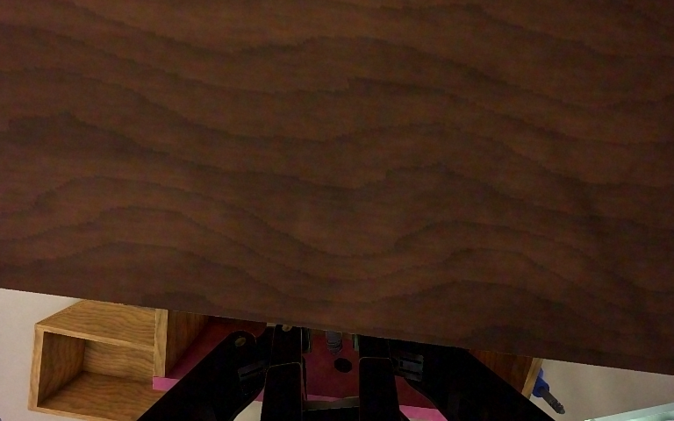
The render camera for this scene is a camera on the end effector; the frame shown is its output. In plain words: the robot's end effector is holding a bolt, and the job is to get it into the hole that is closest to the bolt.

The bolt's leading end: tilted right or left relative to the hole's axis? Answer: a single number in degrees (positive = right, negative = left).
13
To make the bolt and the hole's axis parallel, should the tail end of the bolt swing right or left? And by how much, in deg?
13° right
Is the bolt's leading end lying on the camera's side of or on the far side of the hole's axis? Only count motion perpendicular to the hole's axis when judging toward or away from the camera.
camera's side
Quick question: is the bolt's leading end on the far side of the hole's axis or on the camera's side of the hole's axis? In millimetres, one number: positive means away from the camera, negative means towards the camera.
-3.2
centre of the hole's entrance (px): [343, 364]
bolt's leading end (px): [335, 352]
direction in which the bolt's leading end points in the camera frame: [0.06, 0.98, 0.18]
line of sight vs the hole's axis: 50°
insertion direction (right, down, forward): [-0.16, 0.97, 0.17]
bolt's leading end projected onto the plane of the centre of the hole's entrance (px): [332, 365]
